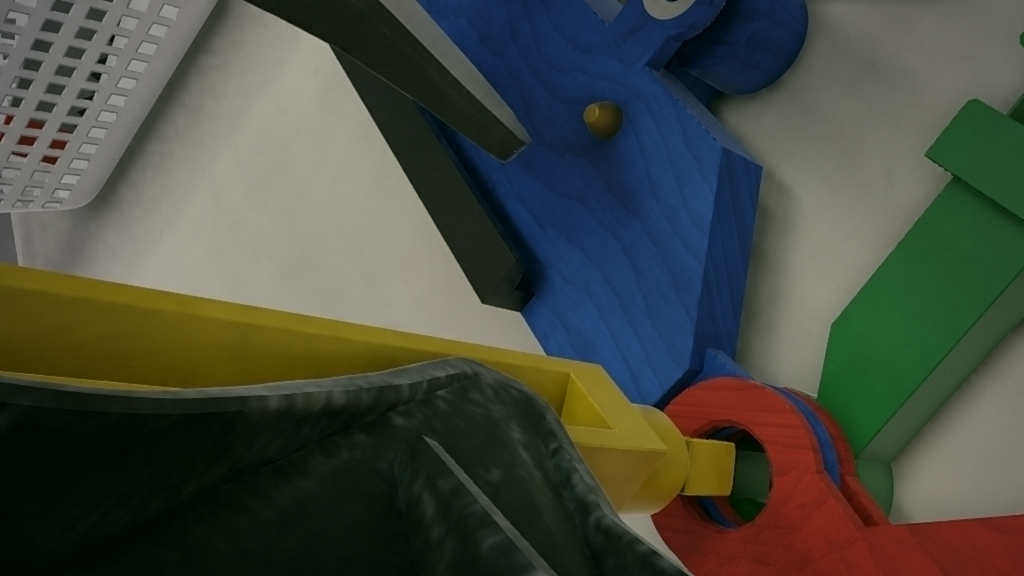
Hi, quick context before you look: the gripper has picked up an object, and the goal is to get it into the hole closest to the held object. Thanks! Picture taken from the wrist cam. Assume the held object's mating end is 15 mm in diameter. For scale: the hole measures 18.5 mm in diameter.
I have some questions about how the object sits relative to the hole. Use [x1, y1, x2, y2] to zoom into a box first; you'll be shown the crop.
[570, 246, 900, 576]
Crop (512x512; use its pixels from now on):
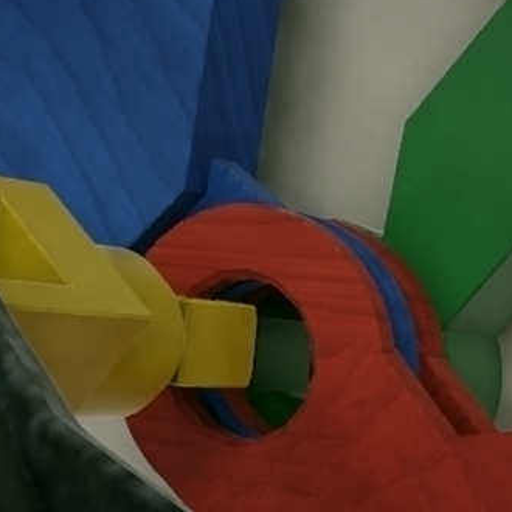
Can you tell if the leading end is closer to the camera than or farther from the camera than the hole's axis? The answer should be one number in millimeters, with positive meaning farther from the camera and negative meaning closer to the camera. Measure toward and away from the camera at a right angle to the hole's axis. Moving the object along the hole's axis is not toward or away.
+1.8
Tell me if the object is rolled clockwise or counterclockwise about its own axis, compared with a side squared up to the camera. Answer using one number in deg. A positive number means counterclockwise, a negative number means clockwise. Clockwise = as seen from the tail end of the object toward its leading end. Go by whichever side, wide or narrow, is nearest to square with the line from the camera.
-5
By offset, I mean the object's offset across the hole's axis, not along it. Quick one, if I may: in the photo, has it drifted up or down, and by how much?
Up, 1.9 mm
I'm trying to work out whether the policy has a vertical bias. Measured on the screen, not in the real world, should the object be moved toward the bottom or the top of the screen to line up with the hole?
Bottom
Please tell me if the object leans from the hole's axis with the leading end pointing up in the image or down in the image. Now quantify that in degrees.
up, 1 degree
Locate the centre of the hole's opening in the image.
[236, 357]
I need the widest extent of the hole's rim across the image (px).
169 px
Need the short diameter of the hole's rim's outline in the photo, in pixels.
143 px
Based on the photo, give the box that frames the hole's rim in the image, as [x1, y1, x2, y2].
[167, 273, 311, 441]
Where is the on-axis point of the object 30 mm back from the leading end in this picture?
[44, 327]
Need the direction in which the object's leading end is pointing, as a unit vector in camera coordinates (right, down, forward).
[0.70, 0.16, 0.70]
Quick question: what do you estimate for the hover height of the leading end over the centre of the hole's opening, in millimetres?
3.1 mm
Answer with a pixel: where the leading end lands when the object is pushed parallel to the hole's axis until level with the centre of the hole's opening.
[223, 339]
